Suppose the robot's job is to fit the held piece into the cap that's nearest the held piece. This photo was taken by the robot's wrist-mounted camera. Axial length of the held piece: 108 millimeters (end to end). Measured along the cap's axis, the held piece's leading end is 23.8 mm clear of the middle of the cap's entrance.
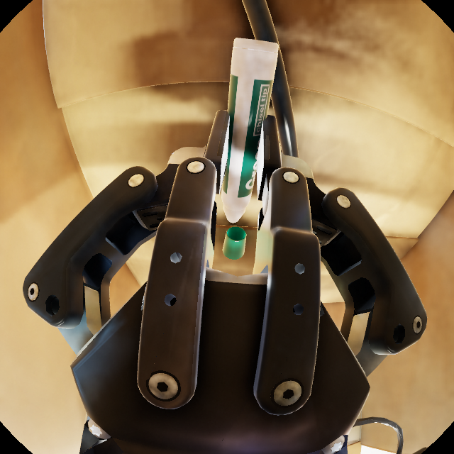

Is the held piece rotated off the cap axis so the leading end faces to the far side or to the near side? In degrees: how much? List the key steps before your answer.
Leading end at [232, 218]
50 mm back along its center line: [241, 156]
If it were straight, that would be at [241, 151]
The difference has a component of 4.2 px to the near side
At about 0.8 px/mm, that's 4.2 / 0.8 = 5.2 mm
Its tail end leans asin(5.2 / 50) = 6° that way, so its leading end points to the far side
Answer: Far side, 6°
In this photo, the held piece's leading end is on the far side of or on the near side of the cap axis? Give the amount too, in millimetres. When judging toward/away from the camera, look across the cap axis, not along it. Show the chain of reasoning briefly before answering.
Leading end at [232, 218], cap at [236, 233]
Gap along the axis ≈ 23.8 mm
Pushed straight in, it lands at [229, 240]
Its miss has a component of 7.9 px to the near side
Scale that way ≈ 0.96 px/mm
Offset = 7.9 / 0.96 = 8.2 mm
Answer: Near side, 8.2 mm
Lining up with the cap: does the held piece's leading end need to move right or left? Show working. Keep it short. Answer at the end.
Leading end at [232, 218], cap at [236, 233]
Gap along the axis ≈ 23.8 mm
Pushed straight in, it lands at [229, 240]
Its miss has a component of 5.3 px left
Scale that way ≈ 1.28 px/mm
Offset = 5.3 / 1.28 = 4.1 mm
Answer: Right
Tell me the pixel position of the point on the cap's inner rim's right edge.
[245, 234]
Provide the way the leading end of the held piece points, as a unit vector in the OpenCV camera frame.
[-0.07, 0.61, 0.79]
